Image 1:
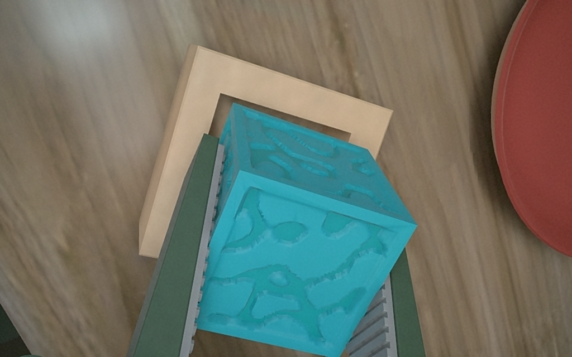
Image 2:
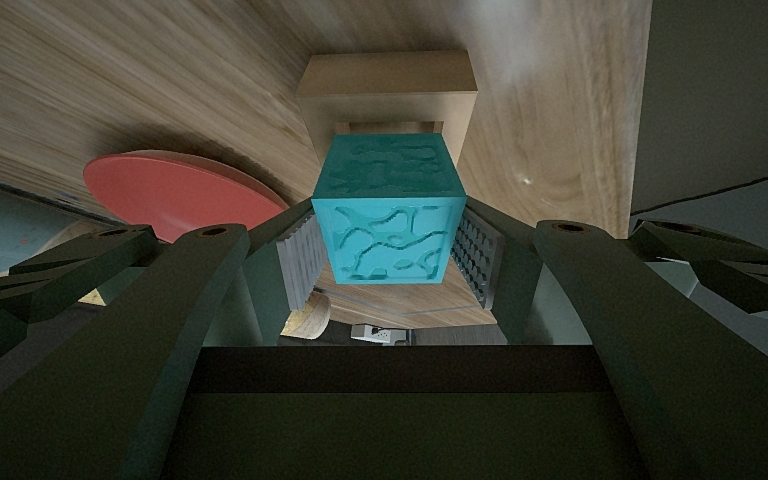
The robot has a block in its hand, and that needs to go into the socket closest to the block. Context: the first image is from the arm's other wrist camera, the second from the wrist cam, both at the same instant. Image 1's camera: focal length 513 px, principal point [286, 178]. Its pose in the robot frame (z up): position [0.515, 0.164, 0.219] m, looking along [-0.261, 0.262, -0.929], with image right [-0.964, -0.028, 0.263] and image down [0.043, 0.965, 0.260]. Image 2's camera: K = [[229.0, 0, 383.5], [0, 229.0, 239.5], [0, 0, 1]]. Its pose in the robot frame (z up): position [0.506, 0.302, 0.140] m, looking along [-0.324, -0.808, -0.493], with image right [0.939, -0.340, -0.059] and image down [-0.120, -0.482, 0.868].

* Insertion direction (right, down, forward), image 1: [-0.26, -0.26, 0.93]
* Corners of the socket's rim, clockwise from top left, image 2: [332, 122], [444, 121], [430, 196], [351, 195]
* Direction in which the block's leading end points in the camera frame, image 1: [-0.12, -0.45, 0.88]
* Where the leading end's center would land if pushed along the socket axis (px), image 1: [268, 180]
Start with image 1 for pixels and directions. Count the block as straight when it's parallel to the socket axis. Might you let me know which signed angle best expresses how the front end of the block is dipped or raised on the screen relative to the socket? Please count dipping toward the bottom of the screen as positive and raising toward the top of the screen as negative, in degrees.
-11°
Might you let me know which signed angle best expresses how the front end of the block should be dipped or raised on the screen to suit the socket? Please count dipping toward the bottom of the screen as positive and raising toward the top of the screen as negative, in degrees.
+11°
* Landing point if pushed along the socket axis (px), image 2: [388, 165]
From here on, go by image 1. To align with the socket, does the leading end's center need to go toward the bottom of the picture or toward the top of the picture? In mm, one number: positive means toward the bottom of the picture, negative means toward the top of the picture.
0
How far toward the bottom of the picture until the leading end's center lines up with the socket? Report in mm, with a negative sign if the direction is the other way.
0
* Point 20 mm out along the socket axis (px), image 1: [280, 196]
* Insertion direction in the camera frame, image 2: [0.06, -0.87, 0.49]
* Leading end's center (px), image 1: [275, 188]
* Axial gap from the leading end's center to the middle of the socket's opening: 11 mm
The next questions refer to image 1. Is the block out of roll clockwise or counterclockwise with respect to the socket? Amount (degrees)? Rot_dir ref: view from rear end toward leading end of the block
Clockwise, 2°
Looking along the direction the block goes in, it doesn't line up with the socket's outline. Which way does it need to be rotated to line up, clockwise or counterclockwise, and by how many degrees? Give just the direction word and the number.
counterclockwise 2
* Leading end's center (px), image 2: [387, 180]
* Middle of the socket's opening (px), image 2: [389, 165]
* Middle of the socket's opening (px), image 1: [267, 180]
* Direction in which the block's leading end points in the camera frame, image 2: [0.00, -0.73, 0.68]
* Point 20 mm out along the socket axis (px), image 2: [387, 192]
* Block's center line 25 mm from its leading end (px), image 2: [388, 209]
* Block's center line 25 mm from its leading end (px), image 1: [283, 226]
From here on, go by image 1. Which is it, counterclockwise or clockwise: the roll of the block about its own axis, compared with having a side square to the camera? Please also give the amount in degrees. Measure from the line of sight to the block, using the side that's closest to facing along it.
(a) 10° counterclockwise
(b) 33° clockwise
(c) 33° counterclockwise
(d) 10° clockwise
b
